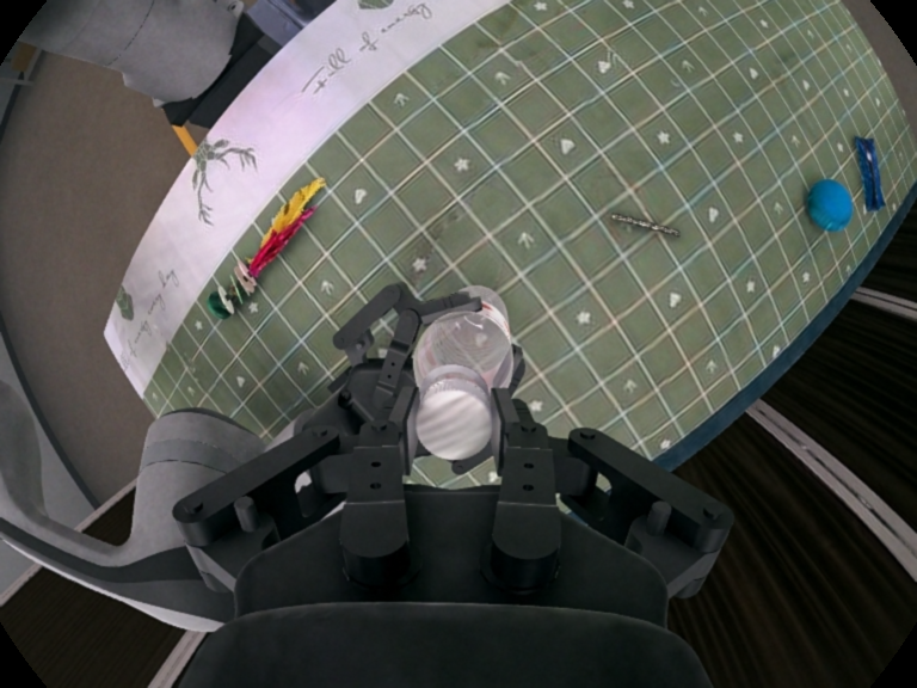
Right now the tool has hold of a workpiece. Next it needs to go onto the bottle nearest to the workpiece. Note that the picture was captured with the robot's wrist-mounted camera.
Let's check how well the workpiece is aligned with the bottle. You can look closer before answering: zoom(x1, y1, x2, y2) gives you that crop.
zoom(420, 340, 560, 480)
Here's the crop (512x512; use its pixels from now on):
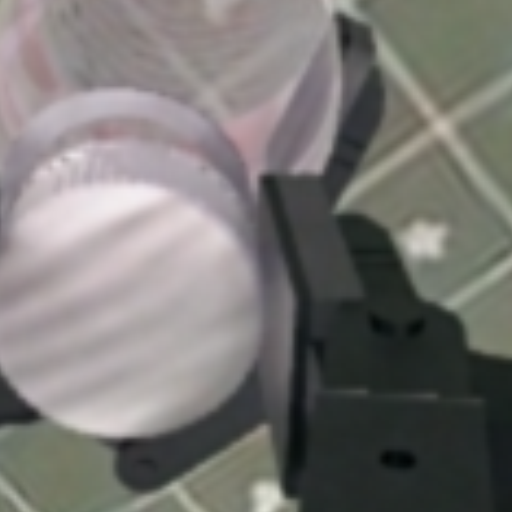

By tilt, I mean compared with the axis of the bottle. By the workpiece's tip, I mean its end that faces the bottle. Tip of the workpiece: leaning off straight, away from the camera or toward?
Away

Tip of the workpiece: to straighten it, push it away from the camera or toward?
Toward

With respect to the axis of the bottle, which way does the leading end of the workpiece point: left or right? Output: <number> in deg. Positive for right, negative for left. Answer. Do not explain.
-4

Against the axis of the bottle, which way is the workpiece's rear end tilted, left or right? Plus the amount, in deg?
right, 4 degrees

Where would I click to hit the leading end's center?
(126, 263)

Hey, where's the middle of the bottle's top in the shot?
(124, 210)

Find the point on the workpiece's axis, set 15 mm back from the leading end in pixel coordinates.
(124, 313)

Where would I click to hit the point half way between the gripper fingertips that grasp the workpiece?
(125, 270)

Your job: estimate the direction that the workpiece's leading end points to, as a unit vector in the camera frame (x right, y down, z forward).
[0.01, -0.19, 0.98]

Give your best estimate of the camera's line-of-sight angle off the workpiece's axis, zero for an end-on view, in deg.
21 degrees

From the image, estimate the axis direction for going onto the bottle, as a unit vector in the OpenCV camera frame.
[0.10, -0.27, 0.96]

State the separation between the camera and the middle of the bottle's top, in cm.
17.5 cm

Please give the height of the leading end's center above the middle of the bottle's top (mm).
15 mm

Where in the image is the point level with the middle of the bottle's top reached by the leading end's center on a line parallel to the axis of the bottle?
(139, 212)

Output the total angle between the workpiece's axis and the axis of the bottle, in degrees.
7 degrees
